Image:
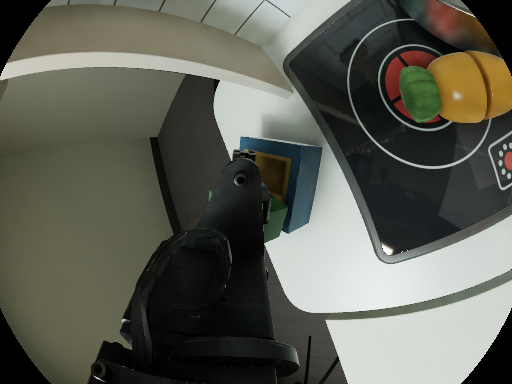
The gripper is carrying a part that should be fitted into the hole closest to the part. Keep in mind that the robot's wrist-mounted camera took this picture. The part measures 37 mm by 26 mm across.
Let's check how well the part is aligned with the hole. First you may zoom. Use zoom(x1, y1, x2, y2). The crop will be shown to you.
zoom(200, 120, 370, 290)
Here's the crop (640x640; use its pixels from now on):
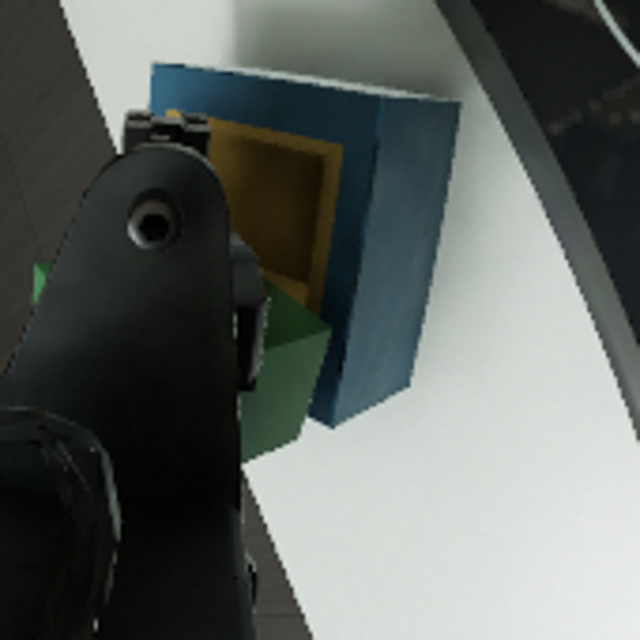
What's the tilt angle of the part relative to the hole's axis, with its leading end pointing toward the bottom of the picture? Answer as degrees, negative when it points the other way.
0
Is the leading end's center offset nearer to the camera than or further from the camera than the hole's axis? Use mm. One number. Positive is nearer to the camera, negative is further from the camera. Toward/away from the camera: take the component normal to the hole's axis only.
3
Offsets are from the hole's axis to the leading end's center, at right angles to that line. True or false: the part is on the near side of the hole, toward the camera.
True
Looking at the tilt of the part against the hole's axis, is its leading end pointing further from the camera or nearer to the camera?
Nearer
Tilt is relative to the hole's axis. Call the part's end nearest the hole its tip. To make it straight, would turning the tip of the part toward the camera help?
No
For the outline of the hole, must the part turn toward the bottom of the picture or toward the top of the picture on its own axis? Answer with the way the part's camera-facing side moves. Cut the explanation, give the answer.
Up
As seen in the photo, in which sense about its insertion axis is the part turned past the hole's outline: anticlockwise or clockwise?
clockwise
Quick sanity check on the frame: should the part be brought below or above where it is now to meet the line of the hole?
Above
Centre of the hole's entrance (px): [237, 208]
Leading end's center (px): [251, 333]
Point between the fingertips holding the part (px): [153, 330]
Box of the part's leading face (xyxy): [186, 232, 333, 440]
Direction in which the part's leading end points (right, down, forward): [0.79, -0.17, 0.59]
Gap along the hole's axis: 7 mm
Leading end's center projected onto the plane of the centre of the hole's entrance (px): [274, 326]
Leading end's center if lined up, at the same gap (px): [213, 211]
